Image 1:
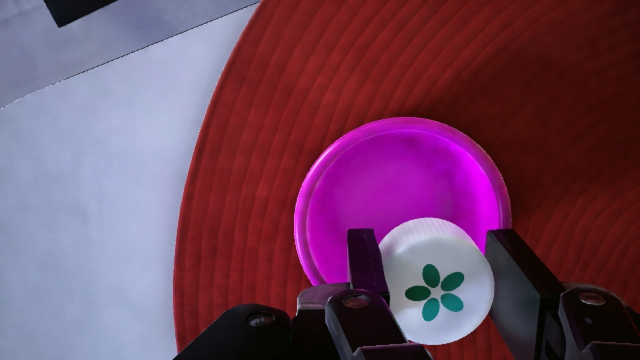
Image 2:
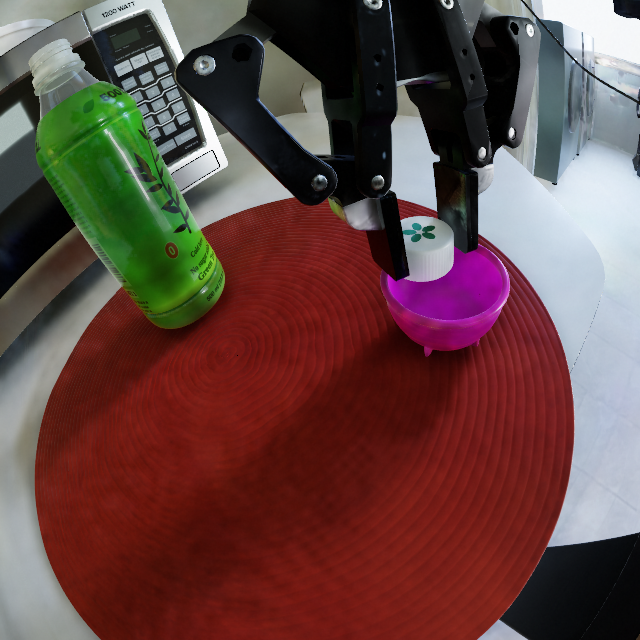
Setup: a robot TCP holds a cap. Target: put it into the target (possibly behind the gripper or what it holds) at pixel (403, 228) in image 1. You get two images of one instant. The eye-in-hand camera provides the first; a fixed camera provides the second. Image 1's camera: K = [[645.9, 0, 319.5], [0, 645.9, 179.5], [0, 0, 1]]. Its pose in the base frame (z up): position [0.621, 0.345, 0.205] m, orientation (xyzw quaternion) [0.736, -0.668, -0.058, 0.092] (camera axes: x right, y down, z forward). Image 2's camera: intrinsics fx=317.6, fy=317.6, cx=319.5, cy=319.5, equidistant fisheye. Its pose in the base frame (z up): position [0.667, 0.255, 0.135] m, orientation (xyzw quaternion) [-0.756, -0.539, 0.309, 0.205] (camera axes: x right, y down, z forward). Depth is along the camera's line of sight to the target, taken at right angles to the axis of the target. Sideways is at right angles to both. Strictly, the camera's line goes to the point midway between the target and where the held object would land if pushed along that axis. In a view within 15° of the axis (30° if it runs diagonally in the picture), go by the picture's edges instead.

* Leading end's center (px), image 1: (425, 268)
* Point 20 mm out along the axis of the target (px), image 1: (417, 251)
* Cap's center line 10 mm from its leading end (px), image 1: (432, 283)
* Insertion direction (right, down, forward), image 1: [-0.04, -0.21, 0.98]
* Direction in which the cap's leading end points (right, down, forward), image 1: [-0.02, -0.23, 0.97]
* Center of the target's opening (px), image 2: (445, 273)
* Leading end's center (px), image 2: (421, 261)
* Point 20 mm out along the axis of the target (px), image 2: (446, 236)
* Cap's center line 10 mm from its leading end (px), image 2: (420, 243)
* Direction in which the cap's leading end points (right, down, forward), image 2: [0.24, 0.66, 0.71]
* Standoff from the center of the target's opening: 1.8 mm
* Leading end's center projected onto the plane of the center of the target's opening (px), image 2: (421, 264)
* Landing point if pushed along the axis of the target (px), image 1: (423, 266)

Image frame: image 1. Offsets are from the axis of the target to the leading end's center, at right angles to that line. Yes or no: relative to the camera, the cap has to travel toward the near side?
Yes

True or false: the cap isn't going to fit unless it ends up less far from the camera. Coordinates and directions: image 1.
True

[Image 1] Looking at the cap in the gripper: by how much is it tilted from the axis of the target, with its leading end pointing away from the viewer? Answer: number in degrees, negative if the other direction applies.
-1

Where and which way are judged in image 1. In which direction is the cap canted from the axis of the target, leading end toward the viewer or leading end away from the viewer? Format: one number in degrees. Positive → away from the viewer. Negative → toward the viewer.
-1
